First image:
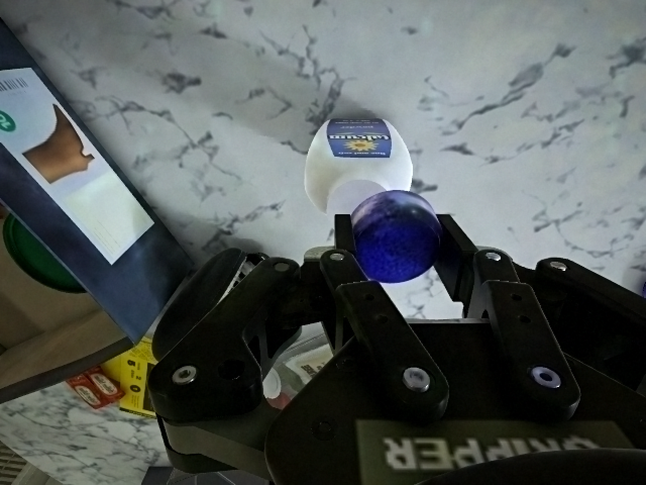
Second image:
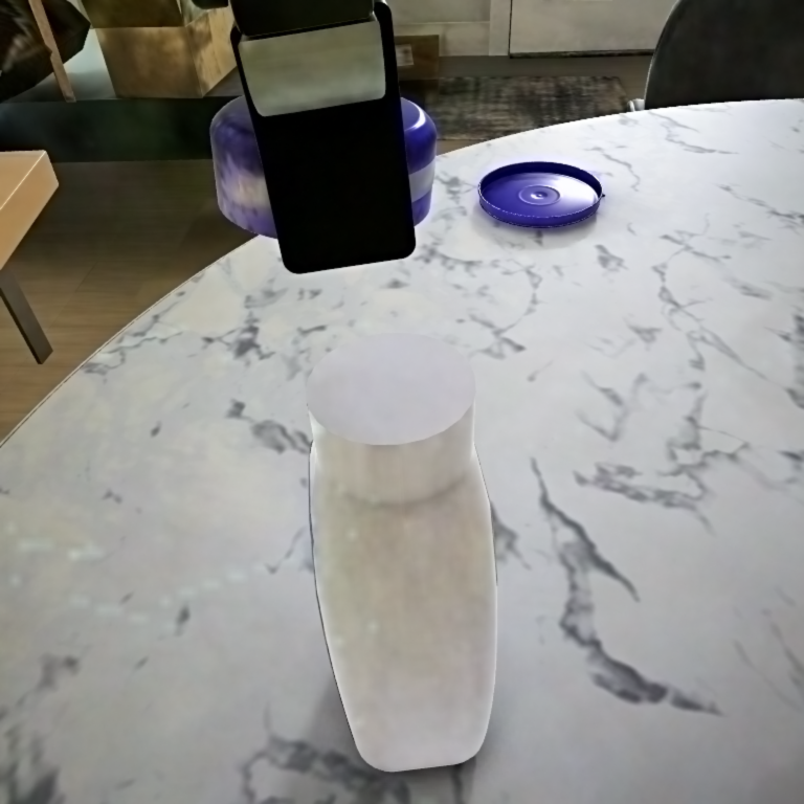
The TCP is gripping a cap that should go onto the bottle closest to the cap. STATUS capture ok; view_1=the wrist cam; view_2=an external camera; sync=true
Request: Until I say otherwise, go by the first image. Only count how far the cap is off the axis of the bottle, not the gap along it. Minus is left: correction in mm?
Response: -14 mm
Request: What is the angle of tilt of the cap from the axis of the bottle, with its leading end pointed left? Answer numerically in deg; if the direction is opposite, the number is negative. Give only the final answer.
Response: 3
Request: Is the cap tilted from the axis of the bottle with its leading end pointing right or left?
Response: left
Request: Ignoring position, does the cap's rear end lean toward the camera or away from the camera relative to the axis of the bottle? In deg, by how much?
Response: 7 deg away
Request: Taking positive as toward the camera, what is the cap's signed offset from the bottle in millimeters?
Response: +6 mm
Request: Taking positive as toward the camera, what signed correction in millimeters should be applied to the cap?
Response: -6 mm
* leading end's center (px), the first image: (390, 229)
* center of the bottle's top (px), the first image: (359, 211)
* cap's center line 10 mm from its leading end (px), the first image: (394, 242)
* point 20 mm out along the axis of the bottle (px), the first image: (360, 228)
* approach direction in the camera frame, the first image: [0.06, -0.50, 0.87]
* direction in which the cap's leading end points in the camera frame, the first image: [-0.01, -0.59, 0.81]
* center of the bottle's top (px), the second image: (389, 383)
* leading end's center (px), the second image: (326, 200)
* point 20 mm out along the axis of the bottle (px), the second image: (383, 305)
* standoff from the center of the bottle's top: 36 mm
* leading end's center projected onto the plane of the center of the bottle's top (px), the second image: (346, 350)
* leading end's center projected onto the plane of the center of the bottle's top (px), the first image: (384, 197)
